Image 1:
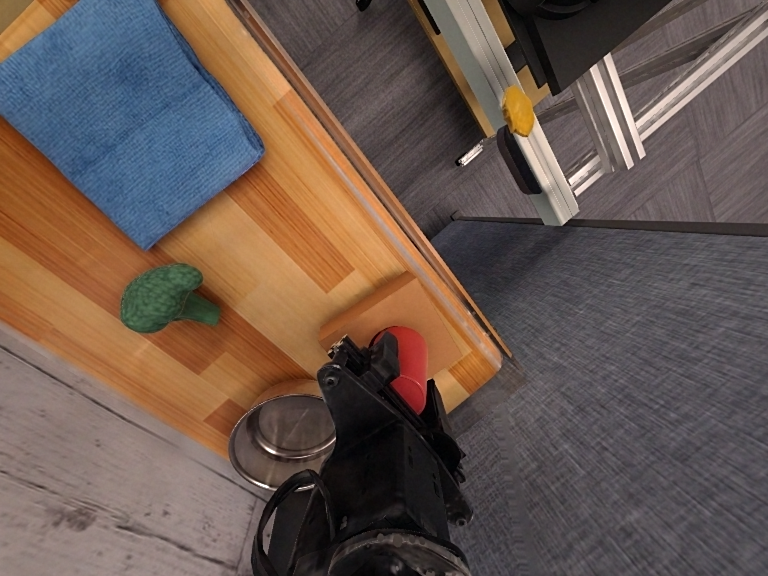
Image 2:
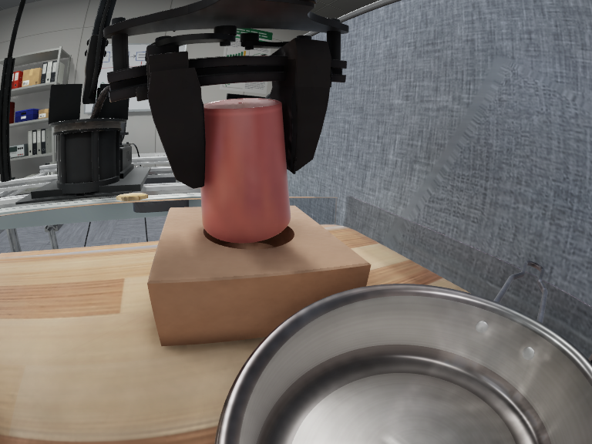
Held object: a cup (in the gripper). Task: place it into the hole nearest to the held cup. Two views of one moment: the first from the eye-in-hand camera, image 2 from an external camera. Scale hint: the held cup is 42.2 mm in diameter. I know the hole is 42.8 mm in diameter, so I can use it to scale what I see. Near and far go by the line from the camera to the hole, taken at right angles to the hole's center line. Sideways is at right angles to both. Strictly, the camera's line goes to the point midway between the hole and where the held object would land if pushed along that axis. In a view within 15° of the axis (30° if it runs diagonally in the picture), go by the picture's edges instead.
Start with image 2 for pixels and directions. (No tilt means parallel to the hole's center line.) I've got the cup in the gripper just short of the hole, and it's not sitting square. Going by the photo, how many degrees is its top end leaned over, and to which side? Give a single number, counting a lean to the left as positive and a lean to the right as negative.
5°

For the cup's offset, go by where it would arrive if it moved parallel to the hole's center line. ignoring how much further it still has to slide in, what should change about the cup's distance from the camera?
make it closer

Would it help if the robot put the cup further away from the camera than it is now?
No

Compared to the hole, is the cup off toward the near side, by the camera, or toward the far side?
Toward the far side, 3.5 mm.

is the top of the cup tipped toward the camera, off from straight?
yes

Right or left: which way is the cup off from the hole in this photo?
It's off to the left.
